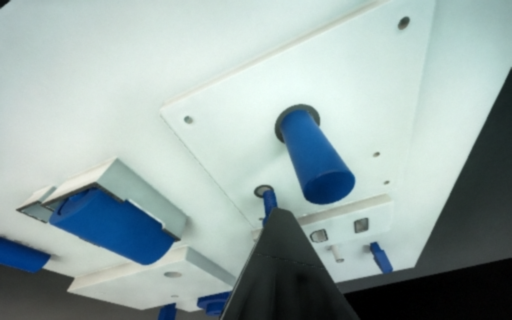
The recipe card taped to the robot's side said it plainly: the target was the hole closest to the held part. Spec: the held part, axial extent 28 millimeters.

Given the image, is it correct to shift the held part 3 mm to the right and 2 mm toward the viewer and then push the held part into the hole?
Not yet. That move goes the wrong way. Tilt the held part's rear end 3° away from the viewer, pivoting on its leading end. Shift the held part 3 mm to the left and 2 mm toward the viewer. Then guide it straight in.
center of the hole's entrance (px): (263, 191)
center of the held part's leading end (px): (268, 194)
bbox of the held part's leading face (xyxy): [262, 189, 275, 198]
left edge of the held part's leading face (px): (262, 195)
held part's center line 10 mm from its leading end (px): (270, 206)
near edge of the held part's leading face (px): (268, 189)
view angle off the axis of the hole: 50°
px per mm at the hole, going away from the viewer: 1.0
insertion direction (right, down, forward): [-0.07, -0.63, 0.78]
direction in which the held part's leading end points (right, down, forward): [-0.06, -0.58, 0.81]

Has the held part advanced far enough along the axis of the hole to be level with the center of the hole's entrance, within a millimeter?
yes
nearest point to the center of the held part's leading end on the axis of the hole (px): (264, 192)
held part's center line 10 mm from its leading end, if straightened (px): (271, 206)
